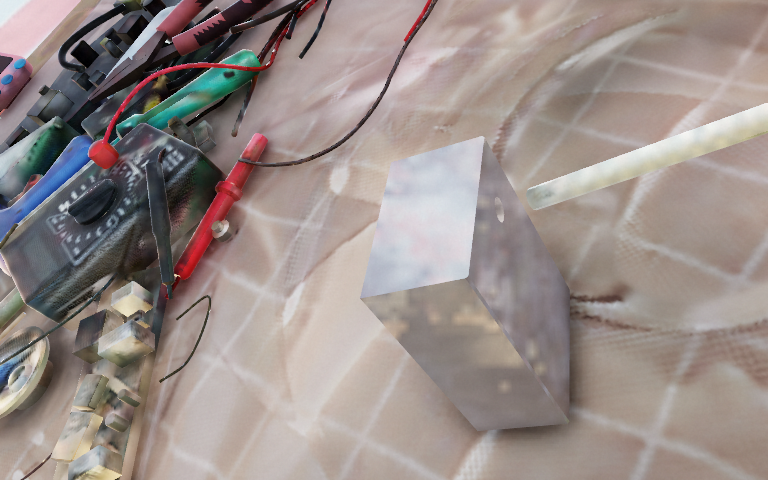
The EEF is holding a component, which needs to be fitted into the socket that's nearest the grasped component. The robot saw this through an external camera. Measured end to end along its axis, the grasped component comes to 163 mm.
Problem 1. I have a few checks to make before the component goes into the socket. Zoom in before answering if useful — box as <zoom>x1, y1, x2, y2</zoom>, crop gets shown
<zoom>450, 120, 650, 320</zoom>
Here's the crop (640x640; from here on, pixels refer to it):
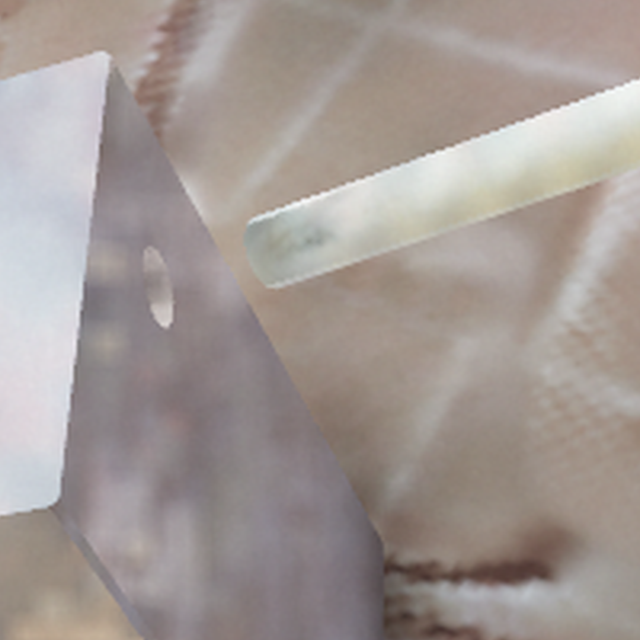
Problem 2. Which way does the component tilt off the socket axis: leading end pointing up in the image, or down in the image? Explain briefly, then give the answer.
Leading end at [263, 254]
20 mm back along its center line: [480, 172]
If it were straight, that would be at [503, 197]
The difference has a component of 28.8 px up in the image
At about 12.64 px/mm, that's 28.8 / 12.64 = 2.3 mm
Its back end leans asin(2.3 / 20) = 7° that way, so its leading end points down in the image
=> down
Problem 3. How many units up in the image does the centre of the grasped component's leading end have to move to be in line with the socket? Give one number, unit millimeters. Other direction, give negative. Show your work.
Leading end at [263, 254], socket at [158, 286]
Gap along the axis ≈ 9.6 mm
Pushed straight in, it lands at [156, 279]
Its miss has a component of 6.9 px up in the image
Scale that way ≈ 11.64 px/mm
Offset = 6.9 / 11.64 = 0.6 mm
=> -0.6
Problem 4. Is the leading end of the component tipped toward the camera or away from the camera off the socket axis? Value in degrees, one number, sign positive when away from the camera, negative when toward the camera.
12
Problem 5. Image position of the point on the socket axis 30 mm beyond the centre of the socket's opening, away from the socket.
[510, 203]
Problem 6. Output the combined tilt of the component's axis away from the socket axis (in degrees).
14°
